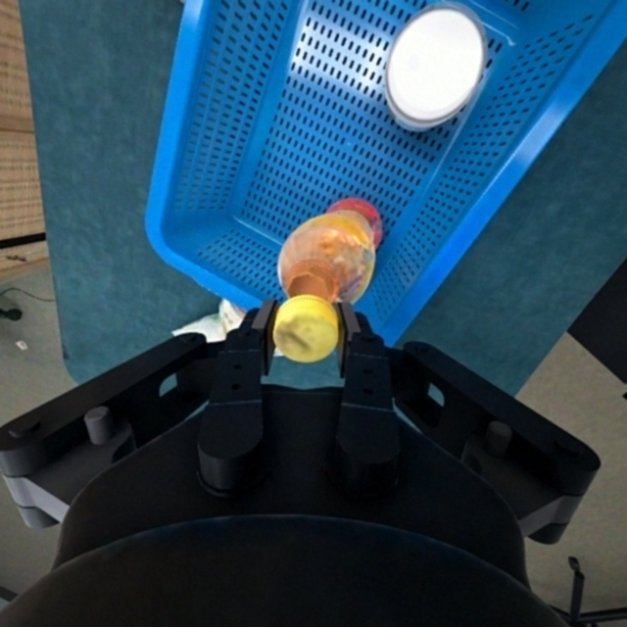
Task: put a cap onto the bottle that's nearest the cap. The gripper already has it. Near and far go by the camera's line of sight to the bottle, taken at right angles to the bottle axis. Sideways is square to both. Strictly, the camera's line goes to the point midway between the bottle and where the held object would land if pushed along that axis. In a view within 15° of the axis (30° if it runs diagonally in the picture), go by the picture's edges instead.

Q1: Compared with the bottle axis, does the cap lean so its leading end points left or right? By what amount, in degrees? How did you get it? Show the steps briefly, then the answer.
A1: Leading end at [306, 321]
10 mm back along its center line: [306, 333]
If it were straight, that would be at [301, 331]
The difference has a component of 5.1 px right
At about 2.15 px/mm, that's 5.1 / 2.15 = 2.4 mm
Its rear end leans asin(2.4 / 10) = 14° that way, so its leading end points left
So: left, 14°
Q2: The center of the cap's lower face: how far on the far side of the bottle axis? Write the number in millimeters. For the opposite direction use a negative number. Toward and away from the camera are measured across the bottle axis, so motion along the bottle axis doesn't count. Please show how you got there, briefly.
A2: Leading end at [306, 321], bottle at [306, 293]
Gap along the axis ≈ 21.5 mm
Pushed straight on, it lands at [315, 305]
Its miss has a component of 5.5 px to the far side
Scale that way ≈ 1.64 px/mm
Offset = 5.5 / 1.64 = 3.4 mm
So: +3.4
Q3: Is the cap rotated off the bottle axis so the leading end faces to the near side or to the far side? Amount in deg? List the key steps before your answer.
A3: Leading end at [306, 321]
10 mm back along its center line: [306, 333]
If it were straight, that would be at [301, 331]
The difference has a component of 0.1 px to the far side
At about 1.84 px/mm, that's 0.1 / 1.84 = 0.1 mm
Its rear end leans asin(0.1 / 10) = 1° that way, so its leading end points to the near side
So: near side, 1°
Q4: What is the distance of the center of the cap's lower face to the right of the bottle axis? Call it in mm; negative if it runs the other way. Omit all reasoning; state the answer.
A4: +7.5
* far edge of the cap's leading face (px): [293, 343]
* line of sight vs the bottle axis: 25°
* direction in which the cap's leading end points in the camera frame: [0.00, -0.52, 0.85]
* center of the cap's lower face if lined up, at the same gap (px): [296, 309]
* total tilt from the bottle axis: 14°
